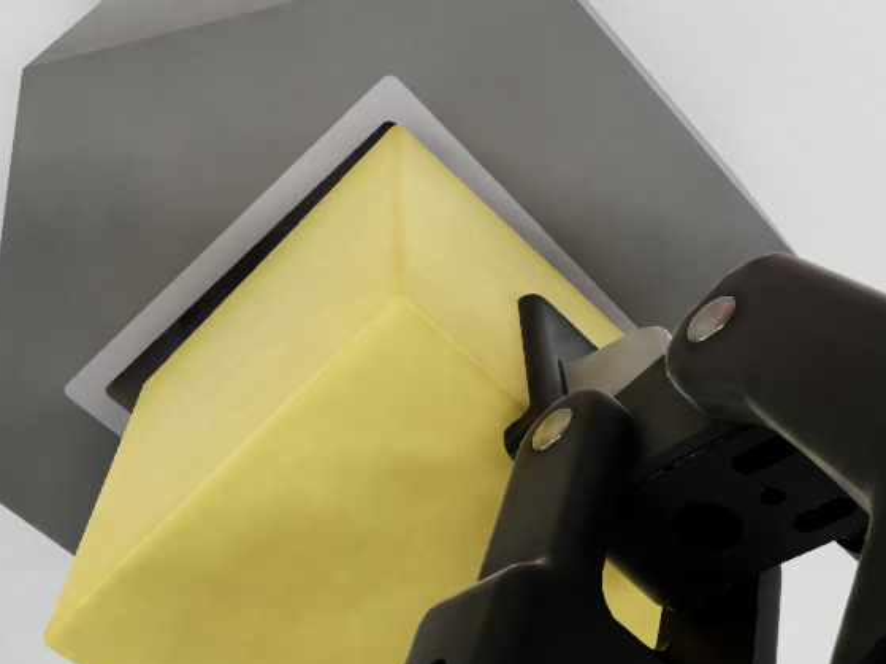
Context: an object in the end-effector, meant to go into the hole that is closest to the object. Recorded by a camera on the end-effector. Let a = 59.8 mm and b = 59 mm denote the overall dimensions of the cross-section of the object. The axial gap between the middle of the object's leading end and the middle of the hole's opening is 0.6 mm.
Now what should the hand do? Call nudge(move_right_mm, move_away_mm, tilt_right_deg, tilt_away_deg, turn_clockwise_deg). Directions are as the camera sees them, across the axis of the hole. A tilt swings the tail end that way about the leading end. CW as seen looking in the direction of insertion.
nudge(-2.9, 3.5, 0, 1, 2)
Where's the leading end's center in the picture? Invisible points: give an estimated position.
x=403, y=376
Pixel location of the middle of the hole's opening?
x=385, y=392
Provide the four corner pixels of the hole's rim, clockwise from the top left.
x=101, y=390, x=389, y=116, x=662, y=395, x=381, y=610
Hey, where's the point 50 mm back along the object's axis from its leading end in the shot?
x=406, y=568
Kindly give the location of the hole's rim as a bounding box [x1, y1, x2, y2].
[101, 116, 662, 610]
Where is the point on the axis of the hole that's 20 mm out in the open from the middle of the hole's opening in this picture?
x=383, y=459
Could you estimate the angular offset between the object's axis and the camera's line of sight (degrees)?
28°
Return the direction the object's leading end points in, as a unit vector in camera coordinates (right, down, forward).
[-0.04, -0.48, 0.88]
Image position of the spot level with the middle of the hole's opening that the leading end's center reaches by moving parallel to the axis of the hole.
x=403, y=374
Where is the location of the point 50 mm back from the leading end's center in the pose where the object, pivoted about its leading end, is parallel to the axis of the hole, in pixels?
x=403, y=571
